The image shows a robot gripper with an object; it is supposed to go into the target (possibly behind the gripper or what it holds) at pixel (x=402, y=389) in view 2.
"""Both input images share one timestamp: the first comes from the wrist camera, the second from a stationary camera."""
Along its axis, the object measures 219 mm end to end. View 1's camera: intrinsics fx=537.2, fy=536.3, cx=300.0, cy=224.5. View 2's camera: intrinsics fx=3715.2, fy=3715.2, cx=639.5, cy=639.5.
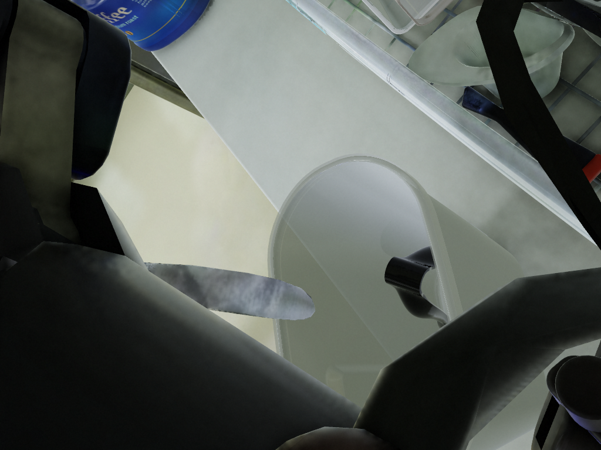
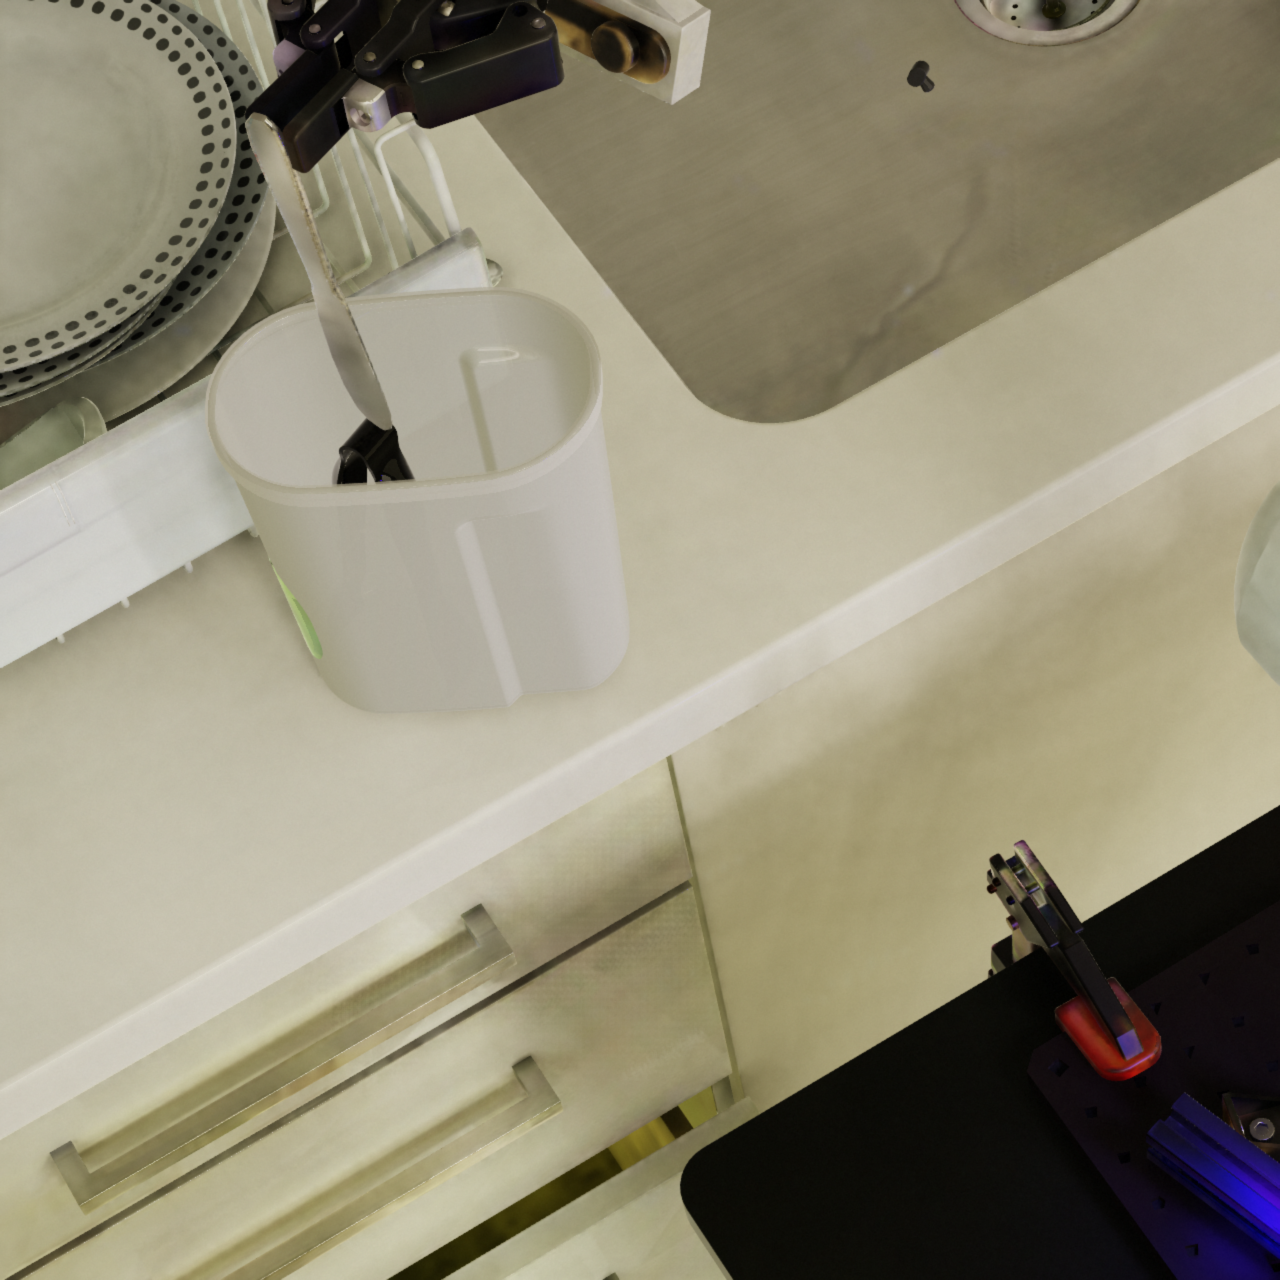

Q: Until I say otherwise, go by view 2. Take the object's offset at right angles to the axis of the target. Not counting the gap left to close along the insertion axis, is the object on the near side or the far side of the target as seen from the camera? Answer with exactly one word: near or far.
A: near

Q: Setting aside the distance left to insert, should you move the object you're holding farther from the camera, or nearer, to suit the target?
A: Farther

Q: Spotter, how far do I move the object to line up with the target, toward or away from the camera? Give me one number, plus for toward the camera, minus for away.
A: -18.8 mm

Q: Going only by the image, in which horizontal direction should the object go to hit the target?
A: Rightward

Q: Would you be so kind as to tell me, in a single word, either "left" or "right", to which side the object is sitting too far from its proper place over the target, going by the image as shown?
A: left

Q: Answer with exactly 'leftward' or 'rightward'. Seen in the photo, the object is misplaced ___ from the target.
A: leftward

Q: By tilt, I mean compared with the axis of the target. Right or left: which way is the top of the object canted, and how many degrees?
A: Left, 3 degrees

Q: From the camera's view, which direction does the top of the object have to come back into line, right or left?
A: Right

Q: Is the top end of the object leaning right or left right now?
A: Left

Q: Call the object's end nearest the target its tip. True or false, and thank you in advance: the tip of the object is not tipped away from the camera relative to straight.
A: False

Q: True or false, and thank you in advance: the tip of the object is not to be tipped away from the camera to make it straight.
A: True
